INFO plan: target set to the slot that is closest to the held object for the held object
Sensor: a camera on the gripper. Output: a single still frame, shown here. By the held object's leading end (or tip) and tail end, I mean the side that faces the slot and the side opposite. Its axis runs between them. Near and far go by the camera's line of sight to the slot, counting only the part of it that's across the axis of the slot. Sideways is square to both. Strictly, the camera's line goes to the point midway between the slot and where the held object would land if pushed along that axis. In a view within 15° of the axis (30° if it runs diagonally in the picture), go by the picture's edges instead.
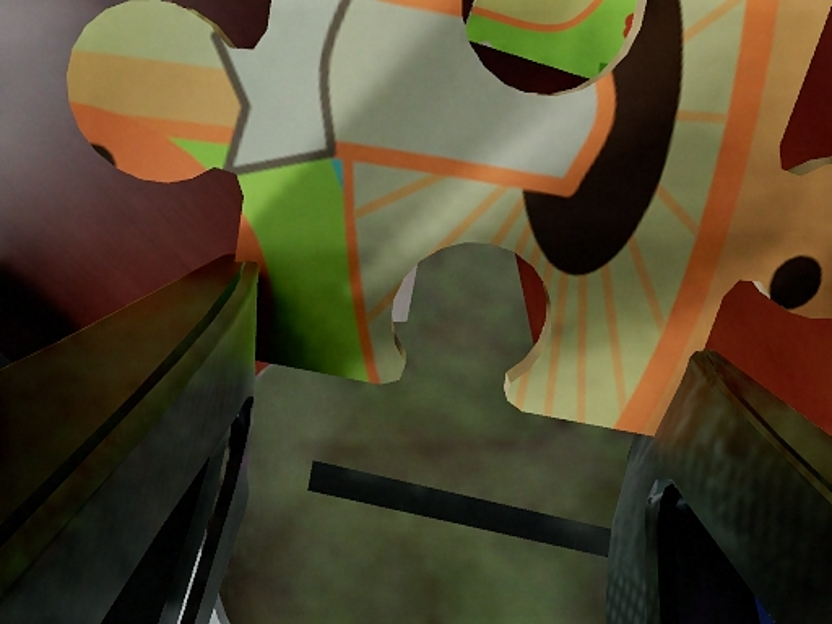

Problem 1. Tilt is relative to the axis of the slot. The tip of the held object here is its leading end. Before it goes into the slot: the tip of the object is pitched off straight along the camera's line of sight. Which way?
Toward the lens
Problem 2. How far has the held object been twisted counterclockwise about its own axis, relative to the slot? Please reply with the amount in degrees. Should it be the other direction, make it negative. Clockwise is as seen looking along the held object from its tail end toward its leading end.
-2.8
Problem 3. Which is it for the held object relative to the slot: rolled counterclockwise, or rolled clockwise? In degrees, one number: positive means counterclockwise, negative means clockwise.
-2.8
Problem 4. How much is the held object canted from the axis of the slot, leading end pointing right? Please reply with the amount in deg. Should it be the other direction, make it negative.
14.8
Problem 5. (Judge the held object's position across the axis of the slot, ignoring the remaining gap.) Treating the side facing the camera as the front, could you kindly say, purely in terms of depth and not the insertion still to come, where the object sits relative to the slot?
In front of it
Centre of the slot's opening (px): (477, 513)
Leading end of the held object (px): (451, 391)
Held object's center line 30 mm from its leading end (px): (539, 45)
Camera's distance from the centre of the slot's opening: 9.6 cm
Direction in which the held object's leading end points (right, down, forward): [-0.21, 0.92, 0.32]
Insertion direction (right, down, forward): [-0.31, 0.70, 0.64]
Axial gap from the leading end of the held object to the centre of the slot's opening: 27.1 mm
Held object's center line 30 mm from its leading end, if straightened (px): (612, 96)
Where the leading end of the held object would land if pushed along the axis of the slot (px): (368, 542)
